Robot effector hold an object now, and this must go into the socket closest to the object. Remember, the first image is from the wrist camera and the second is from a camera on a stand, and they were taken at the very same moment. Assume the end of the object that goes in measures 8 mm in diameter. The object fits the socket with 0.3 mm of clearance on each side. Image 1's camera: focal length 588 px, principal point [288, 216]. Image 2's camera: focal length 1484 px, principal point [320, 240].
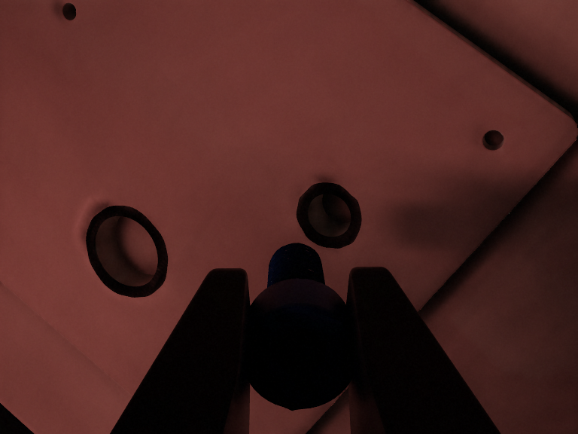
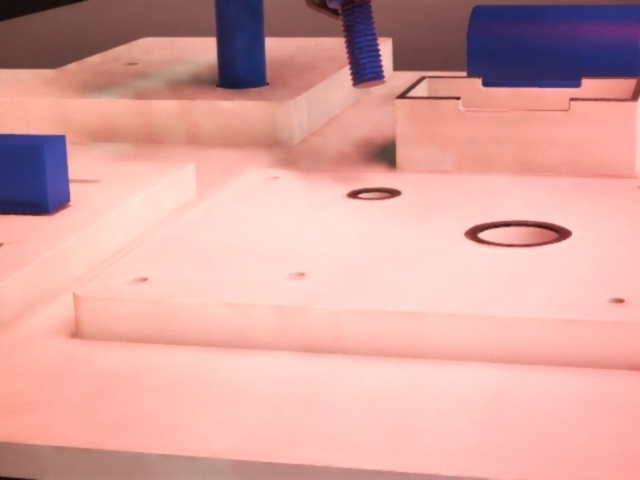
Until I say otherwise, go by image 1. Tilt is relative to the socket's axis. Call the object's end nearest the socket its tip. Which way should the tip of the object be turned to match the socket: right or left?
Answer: Right
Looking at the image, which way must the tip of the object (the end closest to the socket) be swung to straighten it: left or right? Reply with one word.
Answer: right
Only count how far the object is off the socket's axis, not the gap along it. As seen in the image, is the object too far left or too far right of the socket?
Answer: Too far right
